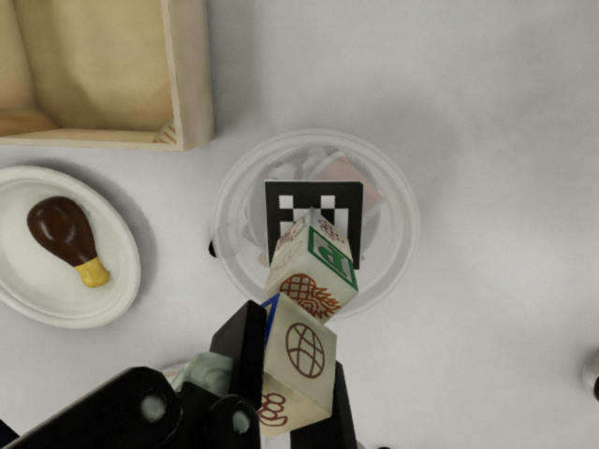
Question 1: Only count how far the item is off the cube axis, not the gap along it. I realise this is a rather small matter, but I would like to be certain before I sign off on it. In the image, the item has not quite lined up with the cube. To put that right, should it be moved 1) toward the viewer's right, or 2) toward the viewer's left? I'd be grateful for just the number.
1

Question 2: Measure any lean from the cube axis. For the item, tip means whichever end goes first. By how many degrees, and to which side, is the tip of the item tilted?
4° to the right

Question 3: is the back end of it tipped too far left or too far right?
left

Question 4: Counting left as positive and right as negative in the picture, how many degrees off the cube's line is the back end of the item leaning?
4°

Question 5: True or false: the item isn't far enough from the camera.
False

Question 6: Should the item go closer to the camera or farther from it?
Closer

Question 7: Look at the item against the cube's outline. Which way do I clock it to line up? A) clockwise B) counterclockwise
B

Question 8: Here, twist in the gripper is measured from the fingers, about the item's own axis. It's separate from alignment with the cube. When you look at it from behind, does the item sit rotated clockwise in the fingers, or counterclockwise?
clockwise

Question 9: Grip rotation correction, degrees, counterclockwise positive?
+3°

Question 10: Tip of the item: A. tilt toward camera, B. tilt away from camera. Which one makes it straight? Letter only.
B
